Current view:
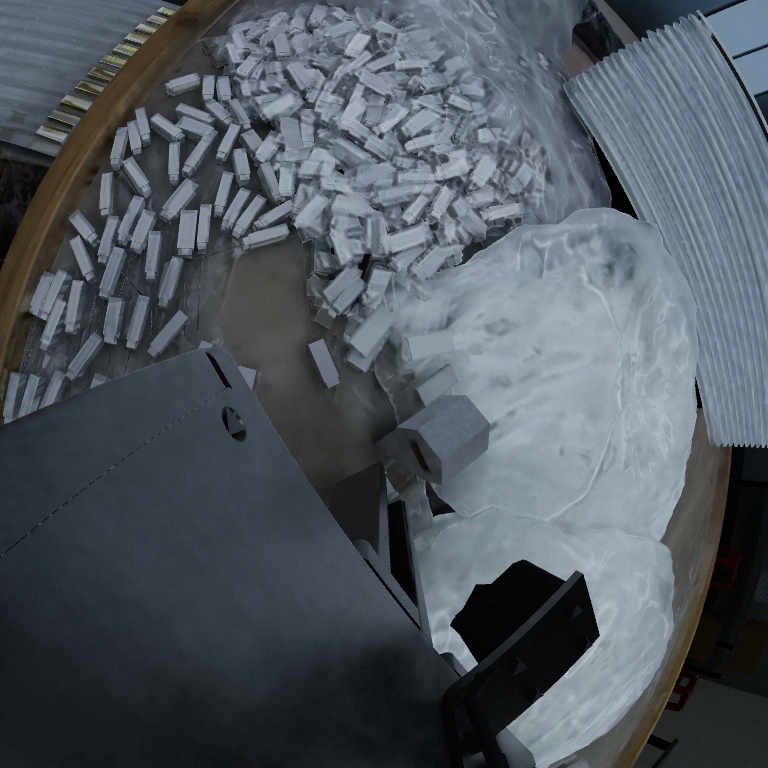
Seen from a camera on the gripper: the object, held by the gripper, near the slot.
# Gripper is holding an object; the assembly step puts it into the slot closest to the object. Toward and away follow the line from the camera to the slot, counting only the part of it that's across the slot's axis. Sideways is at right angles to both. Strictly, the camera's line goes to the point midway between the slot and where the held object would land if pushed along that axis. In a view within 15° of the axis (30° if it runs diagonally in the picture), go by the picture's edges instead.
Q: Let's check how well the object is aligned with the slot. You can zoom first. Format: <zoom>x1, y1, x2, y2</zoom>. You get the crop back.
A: <zoom>370, 420, 470, 520</zoom>
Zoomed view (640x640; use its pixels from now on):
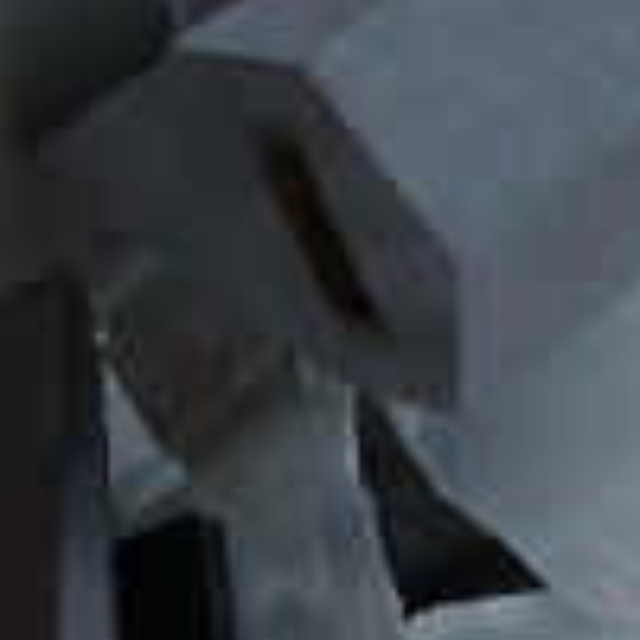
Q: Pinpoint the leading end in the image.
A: [128, 395]
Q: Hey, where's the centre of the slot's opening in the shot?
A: [315, 232]
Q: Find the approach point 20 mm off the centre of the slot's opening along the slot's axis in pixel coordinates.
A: [108, 378]
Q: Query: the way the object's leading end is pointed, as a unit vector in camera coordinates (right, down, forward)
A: [0.78, -0.51, 0.37]
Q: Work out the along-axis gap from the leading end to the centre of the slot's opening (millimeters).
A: 18.8 mm
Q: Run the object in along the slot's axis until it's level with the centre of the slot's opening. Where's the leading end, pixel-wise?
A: [320, 258]
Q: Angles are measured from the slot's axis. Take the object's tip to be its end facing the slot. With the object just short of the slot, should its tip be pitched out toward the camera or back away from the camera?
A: Back away from the camera
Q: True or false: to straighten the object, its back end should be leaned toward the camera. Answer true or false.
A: true
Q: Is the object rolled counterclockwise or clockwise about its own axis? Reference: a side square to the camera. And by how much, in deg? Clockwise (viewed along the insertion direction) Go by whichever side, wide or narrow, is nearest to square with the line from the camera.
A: Clockwise, 26°
